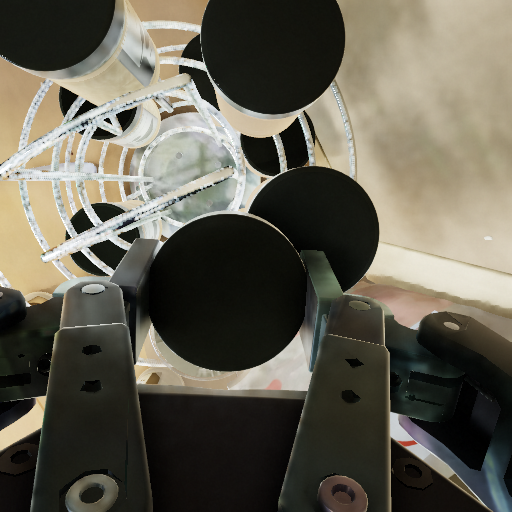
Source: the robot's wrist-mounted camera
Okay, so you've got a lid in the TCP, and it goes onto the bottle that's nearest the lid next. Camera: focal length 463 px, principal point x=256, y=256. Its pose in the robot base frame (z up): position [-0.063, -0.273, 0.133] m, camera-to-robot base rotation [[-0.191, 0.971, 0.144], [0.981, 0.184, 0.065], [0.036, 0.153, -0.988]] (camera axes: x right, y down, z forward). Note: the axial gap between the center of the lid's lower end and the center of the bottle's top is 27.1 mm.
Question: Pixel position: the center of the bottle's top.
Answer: x=204, y=329
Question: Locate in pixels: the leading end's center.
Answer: x=228, y=285
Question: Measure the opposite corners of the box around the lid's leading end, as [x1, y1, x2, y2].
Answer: [152, 210, 303, 356]
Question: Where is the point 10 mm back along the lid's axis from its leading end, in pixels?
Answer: x=228, y=293
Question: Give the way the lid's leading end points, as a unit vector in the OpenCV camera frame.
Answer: [-0.05, -0.16, 0.99]
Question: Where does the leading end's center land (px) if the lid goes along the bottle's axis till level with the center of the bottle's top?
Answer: x=230, y=269
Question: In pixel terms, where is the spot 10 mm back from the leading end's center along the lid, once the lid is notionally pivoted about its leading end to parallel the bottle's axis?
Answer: x=227, y=293
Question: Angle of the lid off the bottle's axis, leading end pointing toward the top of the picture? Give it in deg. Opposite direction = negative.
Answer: 1
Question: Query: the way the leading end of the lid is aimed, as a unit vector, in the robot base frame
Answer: [-0.01, -0.02, -1.00]
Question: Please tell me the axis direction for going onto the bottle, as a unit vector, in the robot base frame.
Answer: [0.00, 0.00, -1.00]
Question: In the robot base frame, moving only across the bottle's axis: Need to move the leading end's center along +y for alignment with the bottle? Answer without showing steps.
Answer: no
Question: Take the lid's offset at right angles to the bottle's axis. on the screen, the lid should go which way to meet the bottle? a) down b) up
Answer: a
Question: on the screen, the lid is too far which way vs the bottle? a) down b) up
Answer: b
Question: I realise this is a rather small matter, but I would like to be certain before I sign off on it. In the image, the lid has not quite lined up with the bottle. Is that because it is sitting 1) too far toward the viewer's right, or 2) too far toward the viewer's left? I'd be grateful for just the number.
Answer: 1
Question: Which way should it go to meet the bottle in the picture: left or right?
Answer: Left
